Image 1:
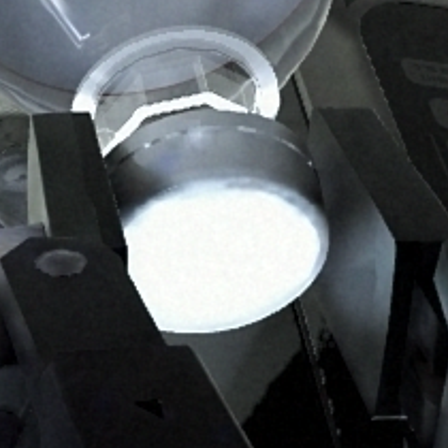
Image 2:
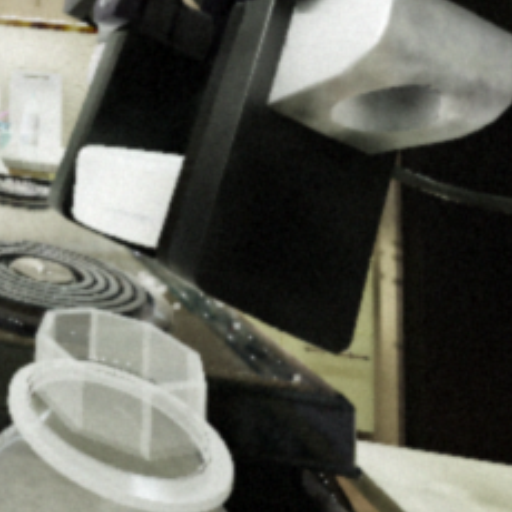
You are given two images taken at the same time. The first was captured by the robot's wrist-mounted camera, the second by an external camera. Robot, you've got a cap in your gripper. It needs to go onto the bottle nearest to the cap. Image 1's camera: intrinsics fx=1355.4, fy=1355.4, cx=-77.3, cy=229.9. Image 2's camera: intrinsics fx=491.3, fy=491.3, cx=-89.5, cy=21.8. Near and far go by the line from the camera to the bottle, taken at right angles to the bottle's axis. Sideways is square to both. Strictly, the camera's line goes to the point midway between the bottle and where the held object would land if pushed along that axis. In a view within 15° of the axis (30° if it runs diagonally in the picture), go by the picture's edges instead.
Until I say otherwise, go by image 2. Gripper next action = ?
Shift the cap 6.2 mm to the left and 6.1 mm nearer to the camera. Then guide it straight on.
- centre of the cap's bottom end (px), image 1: [198, 194]
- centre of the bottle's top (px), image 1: [185, 159]
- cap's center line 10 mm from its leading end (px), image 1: [211, 253]
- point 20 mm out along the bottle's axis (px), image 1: [211, 268]
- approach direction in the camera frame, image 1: [-0.02, -0.72, 0.70]
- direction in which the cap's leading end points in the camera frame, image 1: [-0.01, -0.72, 0.70]
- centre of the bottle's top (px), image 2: [117, 343]
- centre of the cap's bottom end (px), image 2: [168, 234]
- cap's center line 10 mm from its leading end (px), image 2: [170, 168]
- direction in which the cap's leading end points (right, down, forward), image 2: [-0.11, 0.99, -0.14]
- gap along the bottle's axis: 15.3 mm
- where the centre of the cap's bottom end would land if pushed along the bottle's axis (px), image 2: [164, 339]
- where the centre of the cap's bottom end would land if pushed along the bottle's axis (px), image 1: [178, 112]
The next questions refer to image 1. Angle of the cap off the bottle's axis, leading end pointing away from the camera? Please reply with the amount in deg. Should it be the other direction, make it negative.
0
